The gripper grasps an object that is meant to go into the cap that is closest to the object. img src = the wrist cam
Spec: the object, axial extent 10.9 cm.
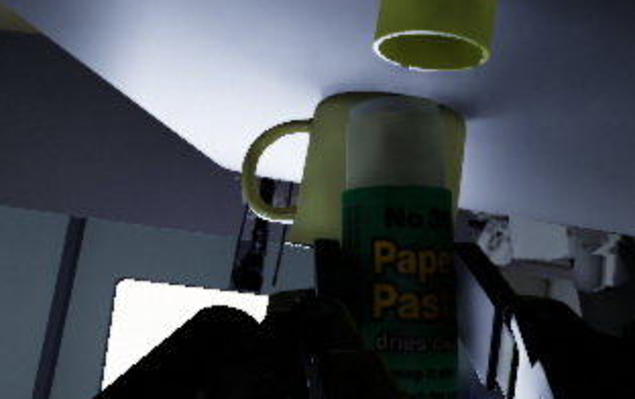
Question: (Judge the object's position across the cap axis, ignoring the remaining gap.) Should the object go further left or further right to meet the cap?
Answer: right
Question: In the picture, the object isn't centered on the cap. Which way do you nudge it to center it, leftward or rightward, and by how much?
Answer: Rightward, 7.4 mm
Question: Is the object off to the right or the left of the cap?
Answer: It's off to the left.
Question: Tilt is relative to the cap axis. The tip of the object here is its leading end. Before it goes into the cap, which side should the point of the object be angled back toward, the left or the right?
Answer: It should be angled back toward the right.
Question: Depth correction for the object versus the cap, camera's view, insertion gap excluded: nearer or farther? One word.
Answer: nearer
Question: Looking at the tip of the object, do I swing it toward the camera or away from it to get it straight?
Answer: Toward
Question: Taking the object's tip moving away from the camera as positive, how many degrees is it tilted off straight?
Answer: 2°
